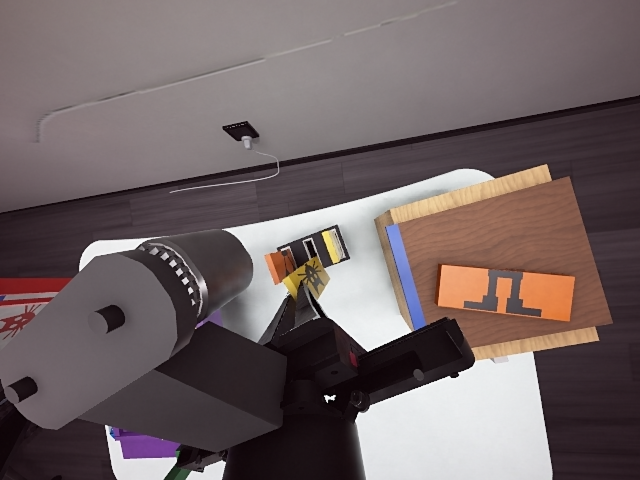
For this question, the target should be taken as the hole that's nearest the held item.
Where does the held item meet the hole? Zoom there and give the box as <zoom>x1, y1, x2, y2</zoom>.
<zoom>260, 230, 360, 330</zoom>
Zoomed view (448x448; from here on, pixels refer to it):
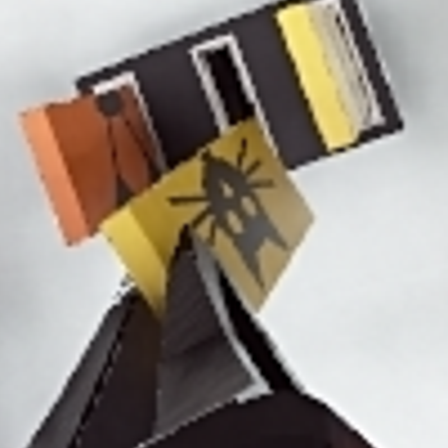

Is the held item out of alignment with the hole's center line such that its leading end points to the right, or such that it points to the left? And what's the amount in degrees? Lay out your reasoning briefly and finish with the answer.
Leading end at (274, 173)
50 mm back along its center line: (225, 226)
If it were straight, that would be at (243, 210)
The difference has a component of 18.1 px to the left
At about 4.35 px/mm, that's 18.1 / 4.35 = 4.2 mm
Its rear end leans asin(4.2 / 50) = 5° that way, so its leading end points to the right
Answer: 5 degrees right

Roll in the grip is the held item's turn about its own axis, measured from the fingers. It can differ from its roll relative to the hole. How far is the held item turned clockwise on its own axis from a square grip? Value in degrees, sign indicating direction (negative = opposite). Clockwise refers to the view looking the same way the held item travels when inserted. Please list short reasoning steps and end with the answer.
Across its leading end, its midline runs from (242, 121) to (306, 224)
Square in the fingers, that would run from (241, 122) to (306, 224)
So it's rolled about 0°
Answer: 0

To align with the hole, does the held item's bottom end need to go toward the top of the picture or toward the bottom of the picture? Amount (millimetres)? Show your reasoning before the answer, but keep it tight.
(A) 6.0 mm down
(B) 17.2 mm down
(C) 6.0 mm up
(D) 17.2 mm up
Leading end at (274, 173), hole at (234, 104)
Gap along the axis ≈ 22.2 mm
Pushed straight in, it lands at (284, 161)
Its miss has a component of 55.9 px toward the bottom of the picture
Scale that way ≈ 3.25 px/mm
Offset = 55.9 / 3.25 = 17.2 mm
Answer: D

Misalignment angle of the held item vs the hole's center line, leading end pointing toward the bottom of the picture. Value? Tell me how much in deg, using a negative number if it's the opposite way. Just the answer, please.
-4

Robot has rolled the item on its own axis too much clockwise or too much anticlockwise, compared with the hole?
anticlockwise

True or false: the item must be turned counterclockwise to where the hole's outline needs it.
False

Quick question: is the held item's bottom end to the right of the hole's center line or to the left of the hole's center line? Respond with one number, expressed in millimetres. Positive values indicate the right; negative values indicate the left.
15.5
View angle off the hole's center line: 12 degrees
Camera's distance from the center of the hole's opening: 27.6 cm
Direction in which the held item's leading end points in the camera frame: [0.23, -0.10, 0.97]
